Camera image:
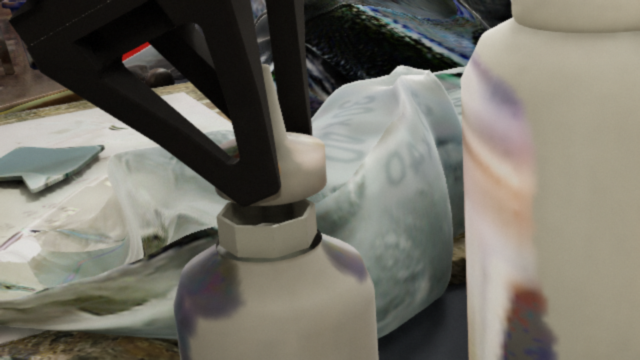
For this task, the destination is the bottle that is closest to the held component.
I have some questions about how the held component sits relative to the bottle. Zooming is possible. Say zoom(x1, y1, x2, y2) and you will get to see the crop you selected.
zoom(100, 0, 400, 300)
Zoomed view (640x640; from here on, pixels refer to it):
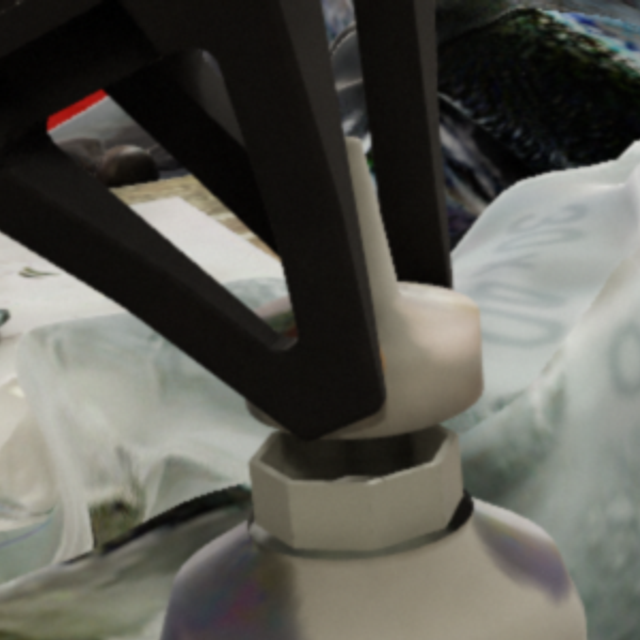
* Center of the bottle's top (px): [353, 446]
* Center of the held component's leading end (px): [365, 397]
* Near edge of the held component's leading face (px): [370, 441]
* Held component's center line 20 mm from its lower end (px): [355, 274]
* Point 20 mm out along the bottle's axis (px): [340, 320]
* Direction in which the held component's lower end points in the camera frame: [0.05, 0.93, 0.35]
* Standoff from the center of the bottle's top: 0.28 cm
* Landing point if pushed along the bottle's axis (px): [367, 414]
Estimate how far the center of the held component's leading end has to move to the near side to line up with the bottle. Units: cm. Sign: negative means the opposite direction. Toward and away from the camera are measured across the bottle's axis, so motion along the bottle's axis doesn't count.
1.36
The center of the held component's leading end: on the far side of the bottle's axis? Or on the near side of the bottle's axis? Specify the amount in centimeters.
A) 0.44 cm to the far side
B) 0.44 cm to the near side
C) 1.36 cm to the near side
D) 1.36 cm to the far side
D
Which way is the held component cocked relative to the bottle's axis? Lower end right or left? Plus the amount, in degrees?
1° left
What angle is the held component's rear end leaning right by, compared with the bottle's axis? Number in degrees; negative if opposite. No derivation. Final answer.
1
